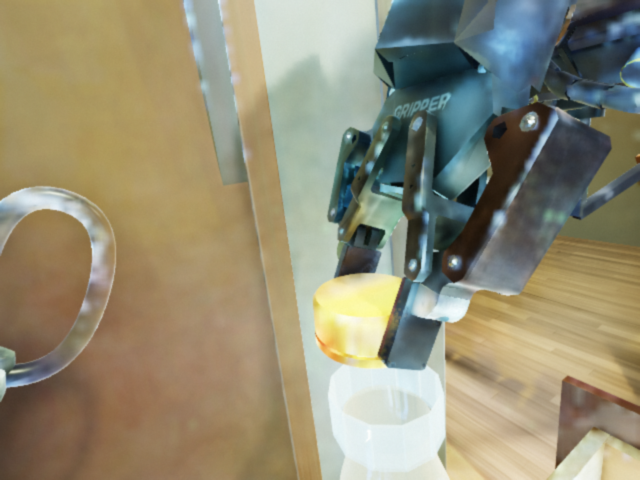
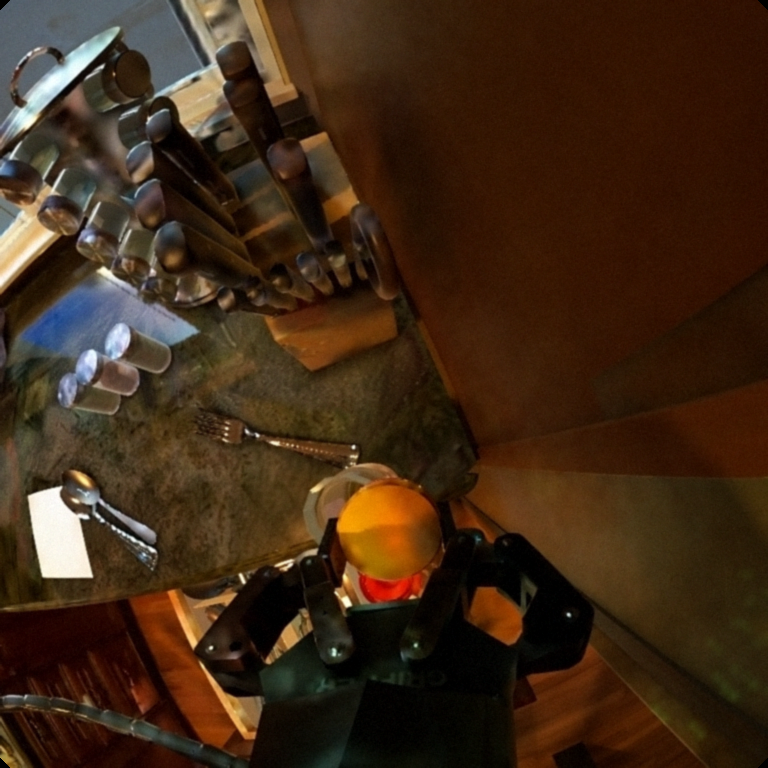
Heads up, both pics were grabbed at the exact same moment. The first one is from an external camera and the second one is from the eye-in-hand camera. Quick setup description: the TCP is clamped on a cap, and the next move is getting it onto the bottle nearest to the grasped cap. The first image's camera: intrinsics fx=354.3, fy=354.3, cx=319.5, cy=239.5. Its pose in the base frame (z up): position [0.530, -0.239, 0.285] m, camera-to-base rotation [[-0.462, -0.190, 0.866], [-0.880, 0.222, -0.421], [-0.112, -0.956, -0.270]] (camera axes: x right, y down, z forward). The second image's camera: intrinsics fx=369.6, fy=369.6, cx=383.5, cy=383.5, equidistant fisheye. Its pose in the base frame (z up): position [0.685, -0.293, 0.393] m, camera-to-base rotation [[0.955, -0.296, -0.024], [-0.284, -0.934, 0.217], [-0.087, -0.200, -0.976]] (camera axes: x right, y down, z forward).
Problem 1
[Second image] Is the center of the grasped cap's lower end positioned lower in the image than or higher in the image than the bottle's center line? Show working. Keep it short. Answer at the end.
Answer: Leading end at (391,524), bottle at (342,515)
Gap along the axis ≈ 6.1 mm
Pushed straight on, it lands at (392,522)
Its miss has a component of 5.6 px down in the image
Scale that way ≈ 1.7 px/mm
Offset = 5.6 / 1.7 = 3.3 mm
=> lower

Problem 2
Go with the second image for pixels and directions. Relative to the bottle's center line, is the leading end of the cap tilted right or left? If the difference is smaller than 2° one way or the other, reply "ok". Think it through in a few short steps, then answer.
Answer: Leading end at (391,524)
20 mm back along its center line: (388,532)
If it were straight, that would be at (388,531)
The difference has a component of 0.2 px right
At about 2.02 px/mm, that's 0.2 / 2.02 = 0.1 mm
Its back end leans asin(0.1 / 20) = 0° that way
=> ok

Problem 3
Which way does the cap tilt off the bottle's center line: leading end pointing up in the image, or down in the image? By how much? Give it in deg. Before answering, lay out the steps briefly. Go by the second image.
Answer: Leading end at (391,524)
20 mm back along its center line: (388,532)
If it were straight, that would be at (388,531)
The difference has a component of 1.4 px down in the image
At about 1.93 px/mm, that's 1.4 / 1.93 = 0.7 mm
Its back end leans asin(0.7 / 20) = 2° that way, so its leading end points up in the image
=> up, 2°

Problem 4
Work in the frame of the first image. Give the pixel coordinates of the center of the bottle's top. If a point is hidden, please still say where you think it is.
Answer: (383,384)

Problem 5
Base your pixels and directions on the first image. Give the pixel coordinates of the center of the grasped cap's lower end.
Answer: (368,336)

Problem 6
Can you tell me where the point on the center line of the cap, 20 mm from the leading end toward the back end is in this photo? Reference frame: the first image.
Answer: (366,299)

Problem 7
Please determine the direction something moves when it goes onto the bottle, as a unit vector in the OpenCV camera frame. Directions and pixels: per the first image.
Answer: [0.11, 0.96, 0.27]

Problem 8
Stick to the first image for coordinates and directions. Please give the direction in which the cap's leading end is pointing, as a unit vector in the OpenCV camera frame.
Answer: [0.08, 0.96, 0.26]

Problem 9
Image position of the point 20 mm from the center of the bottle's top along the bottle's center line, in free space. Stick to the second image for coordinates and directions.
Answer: (335,521)

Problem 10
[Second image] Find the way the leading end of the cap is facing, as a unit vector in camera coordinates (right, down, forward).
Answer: [0.08, 0.16, 0.98]

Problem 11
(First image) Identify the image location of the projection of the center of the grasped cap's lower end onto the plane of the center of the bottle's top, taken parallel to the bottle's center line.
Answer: (369,347)
